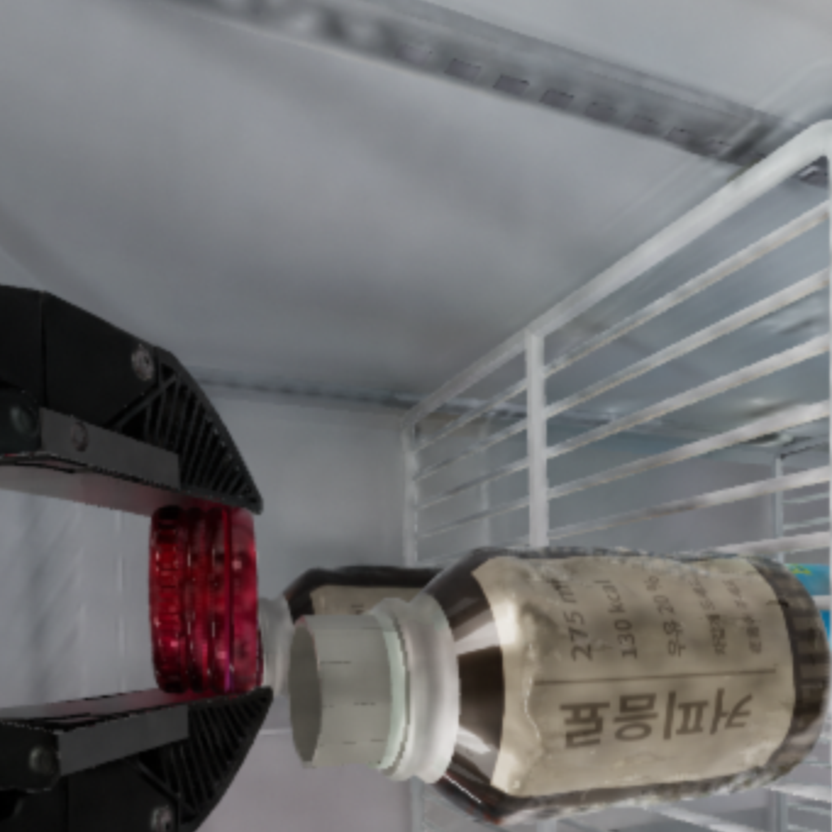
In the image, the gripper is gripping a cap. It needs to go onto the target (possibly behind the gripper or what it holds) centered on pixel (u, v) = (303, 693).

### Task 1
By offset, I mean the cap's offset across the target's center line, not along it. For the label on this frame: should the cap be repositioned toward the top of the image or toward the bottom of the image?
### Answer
Bottom
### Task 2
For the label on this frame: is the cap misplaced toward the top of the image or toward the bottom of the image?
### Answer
Top
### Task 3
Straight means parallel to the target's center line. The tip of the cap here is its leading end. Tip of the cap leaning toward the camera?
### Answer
Yes
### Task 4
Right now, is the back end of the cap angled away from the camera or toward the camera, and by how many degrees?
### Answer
Away from the camera, 6 degrees
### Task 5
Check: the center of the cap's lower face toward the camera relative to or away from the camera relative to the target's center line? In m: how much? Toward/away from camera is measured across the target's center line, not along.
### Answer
Can't tell exactly from this view: probably between 0.0080 m toward and 0.0020 m away. A closer look or another angle would help.
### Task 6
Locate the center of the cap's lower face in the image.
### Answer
(254, 601)
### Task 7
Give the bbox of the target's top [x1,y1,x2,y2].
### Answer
[287, 615, 322, 769]
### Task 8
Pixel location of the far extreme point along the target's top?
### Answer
(287, 689)
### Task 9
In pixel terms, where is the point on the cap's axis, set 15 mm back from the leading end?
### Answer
(177, 600)
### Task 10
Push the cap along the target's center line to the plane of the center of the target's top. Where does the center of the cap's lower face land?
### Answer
(300, 600)
